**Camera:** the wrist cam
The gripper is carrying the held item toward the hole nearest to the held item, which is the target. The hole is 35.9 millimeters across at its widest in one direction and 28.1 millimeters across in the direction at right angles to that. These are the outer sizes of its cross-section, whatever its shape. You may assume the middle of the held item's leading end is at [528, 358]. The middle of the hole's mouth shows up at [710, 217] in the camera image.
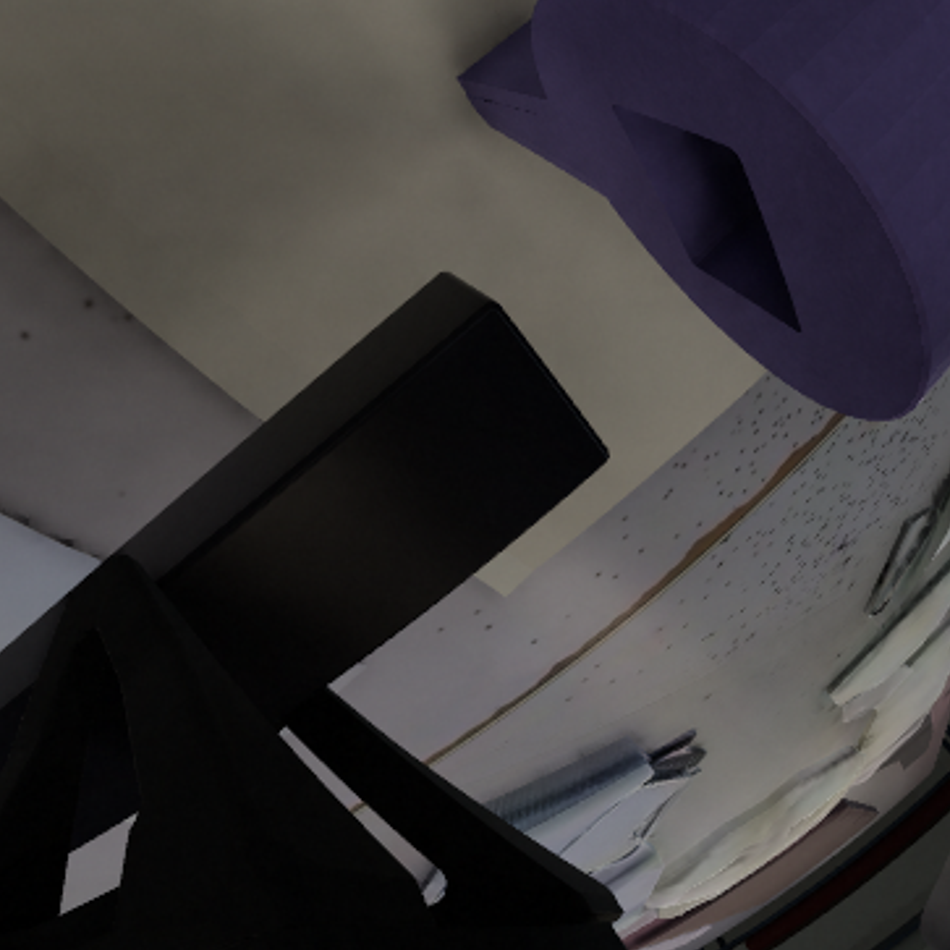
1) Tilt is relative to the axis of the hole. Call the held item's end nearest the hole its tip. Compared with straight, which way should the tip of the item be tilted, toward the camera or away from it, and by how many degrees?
Toward the camera, 3°

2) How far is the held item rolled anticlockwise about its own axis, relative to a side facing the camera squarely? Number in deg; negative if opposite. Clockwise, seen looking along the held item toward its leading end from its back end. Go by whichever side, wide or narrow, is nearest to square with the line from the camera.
-28

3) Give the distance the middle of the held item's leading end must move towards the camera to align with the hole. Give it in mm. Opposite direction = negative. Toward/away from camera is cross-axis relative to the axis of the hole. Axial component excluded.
15.8

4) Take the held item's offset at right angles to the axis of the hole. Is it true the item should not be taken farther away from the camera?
Yes

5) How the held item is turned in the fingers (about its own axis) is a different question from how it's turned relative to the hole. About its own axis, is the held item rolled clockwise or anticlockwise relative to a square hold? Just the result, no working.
anticlockwise

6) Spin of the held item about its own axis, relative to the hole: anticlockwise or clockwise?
anticlockwise

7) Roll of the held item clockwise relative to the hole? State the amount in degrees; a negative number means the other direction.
-13
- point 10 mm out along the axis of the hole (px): [663, 260]
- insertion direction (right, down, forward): [0.76, -0.65, -0.08]
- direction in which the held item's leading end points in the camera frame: [0.76, -0.65, -0.02]
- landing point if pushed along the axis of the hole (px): [676, 228]
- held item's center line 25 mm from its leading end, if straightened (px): [412, 456]
